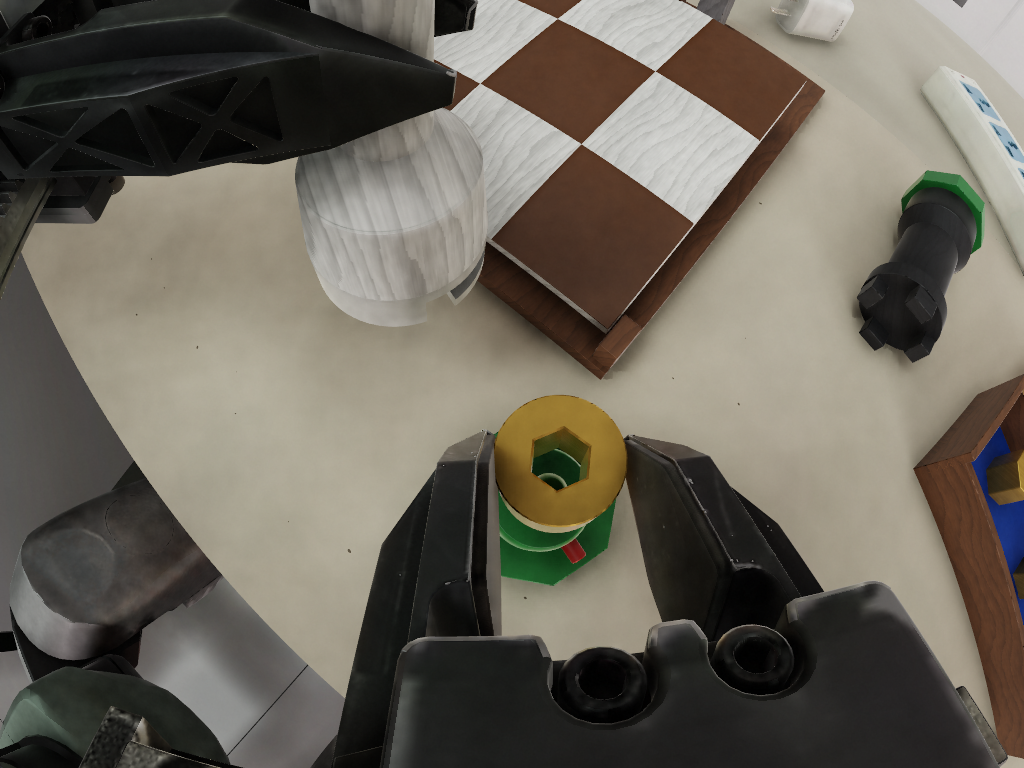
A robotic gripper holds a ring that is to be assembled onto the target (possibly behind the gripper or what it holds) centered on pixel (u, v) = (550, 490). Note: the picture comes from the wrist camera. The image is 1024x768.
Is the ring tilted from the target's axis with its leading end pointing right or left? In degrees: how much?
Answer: right, 6°

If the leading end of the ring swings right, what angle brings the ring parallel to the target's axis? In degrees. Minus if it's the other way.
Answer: -6

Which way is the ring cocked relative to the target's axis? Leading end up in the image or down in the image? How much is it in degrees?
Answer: down, 2°

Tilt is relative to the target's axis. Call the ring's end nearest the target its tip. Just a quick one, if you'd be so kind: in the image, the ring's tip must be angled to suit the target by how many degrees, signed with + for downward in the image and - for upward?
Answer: -2°

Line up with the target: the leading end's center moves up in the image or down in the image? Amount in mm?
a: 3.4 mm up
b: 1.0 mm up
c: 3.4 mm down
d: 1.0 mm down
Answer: c

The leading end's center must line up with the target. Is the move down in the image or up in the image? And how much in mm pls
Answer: down, 3.4 mm

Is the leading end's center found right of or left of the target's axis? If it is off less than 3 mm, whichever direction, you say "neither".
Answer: neither

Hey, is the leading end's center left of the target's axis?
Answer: no

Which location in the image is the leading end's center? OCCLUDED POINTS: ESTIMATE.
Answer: (555,474)

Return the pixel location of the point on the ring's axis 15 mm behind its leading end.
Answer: (559,461)

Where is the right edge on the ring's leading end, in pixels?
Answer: (613,473)

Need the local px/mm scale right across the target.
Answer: 4.4

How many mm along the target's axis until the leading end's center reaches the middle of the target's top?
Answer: Can't tell exactly when looking along the axis: roughly 0 to 9 mm. A side view would help.

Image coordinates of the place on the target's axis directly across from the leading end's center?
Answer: (552,489)

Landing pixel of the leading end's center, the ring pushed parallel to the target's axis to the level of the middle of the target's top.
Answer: (553,476)

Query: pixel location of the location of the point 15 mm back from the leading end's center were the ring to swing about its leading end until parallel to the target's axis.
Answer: (567,464)
